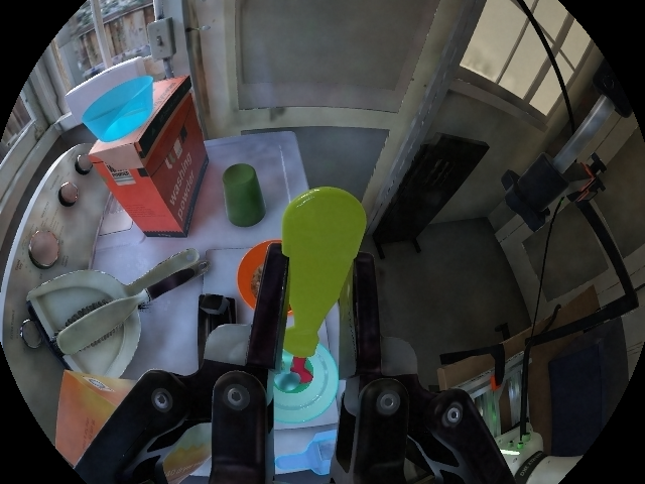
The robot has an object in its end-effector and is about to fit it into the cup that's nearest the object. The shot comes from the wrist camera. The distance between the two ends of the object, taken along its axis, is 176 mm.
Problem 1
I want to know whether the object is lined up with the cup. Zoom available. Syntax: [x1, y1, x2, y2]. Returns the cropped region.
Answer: [150, 250, 360, 460]
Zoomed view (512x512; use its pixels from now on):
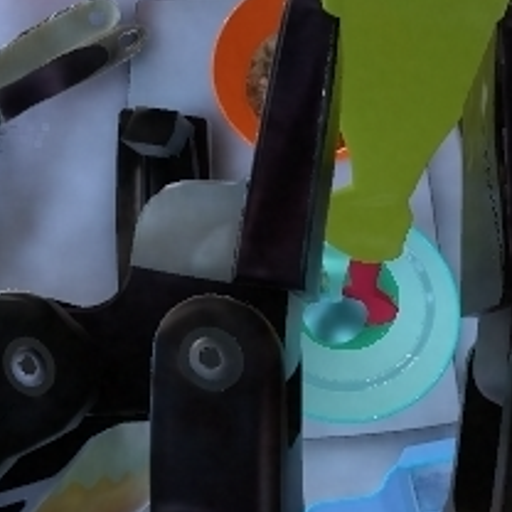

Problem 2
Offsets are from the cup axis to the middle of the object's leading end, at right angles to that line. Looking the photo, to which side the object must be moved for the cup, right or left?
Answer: Left

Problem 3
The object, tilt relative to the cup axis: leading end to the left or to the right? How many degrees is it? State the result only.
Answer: 0°

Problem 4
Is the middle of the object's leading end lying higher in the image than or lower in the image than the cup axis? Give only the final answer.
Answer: higher

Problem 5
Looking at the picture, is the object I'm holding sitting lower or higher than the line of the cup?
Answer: higher

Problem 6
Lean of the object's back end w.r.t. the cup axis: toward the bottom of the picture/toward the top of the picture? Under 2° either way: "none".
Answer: up

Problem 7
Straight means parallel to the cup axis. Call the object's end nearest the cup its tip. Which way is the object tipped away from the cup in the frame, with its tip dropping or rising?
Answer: dropping

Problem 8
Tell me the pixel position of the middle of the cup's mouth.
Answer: x=344, y=315

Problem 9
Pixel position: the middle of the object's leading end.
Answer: x=370, y=262

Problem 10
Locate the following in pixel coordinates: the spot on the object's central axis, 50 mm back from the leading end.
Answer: x=379, y=227

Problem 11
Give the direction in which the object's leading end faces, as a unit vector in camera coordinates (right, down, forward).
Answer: [-0.13, 0.64, 0.76]

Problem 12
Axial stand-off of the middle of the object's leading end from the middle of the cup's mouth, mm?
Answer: Hard to tell from nearly end-on: probably 1 to 23 mm. A side view would settle it.

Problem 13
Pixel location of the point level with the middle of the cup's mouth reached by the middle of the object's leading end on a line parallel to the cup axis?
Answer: x=369, y=262

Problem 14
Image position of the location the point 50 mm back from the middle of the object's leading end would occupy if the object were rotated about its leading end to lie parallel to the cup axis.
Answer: x=378, y=258
